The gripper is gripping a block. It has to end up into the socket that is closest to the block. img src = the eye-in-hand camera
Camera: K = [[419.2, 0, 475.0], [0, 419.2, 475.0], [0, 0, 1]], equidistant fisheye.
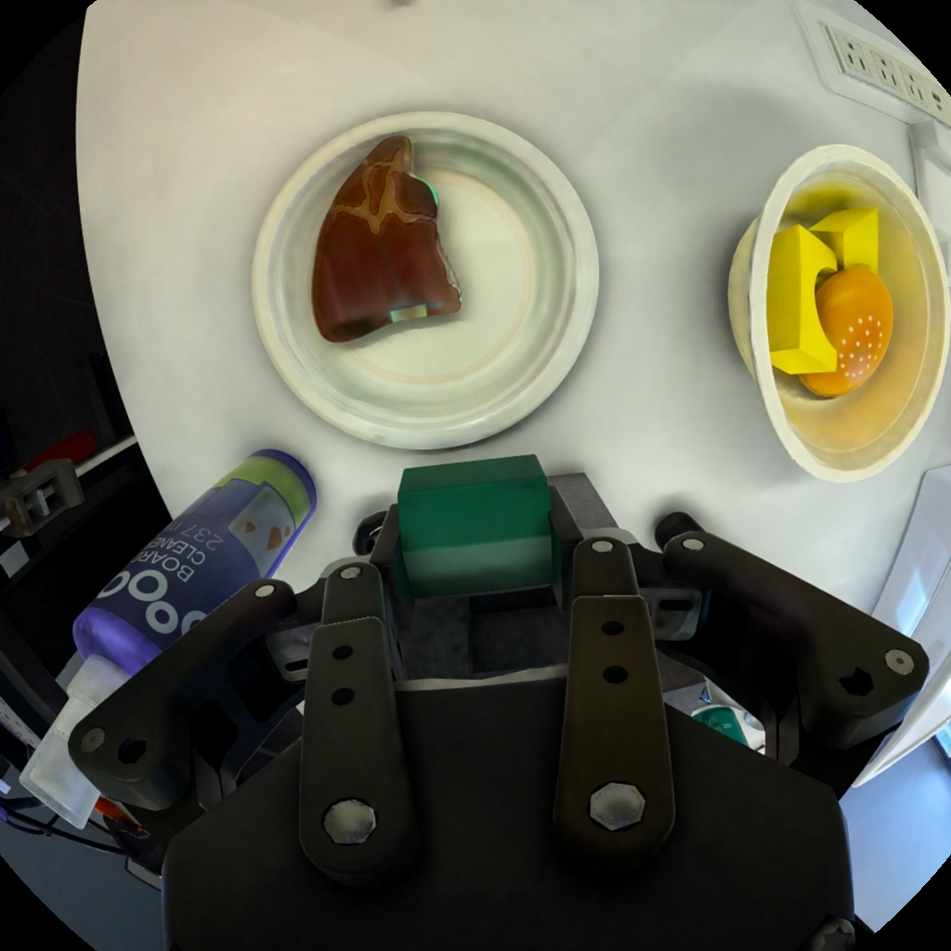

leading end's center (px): [483, 578]
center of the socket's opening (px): [534, 616]
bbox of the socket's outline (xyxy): [466, 569, 618, 673]
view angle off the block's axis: 51°
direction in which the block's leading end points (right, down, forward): [0.10, 0.90, 0.42]
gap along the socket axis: 4.4 mm
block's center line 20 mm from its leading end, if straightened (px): [476, 526]
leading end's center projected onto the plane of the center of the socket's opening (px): [484, 589]
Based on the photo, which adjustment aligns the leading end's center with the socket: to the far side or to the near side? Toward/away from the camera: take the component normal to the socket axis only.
near side
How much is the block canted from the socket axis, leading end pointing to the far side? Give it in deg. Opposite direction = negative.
1
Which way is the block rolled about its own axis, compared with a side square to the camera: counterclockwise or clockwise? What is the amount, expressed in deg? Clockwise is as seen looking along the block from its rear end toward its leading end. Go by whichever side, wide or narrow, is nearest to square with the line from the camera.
1° clockwise
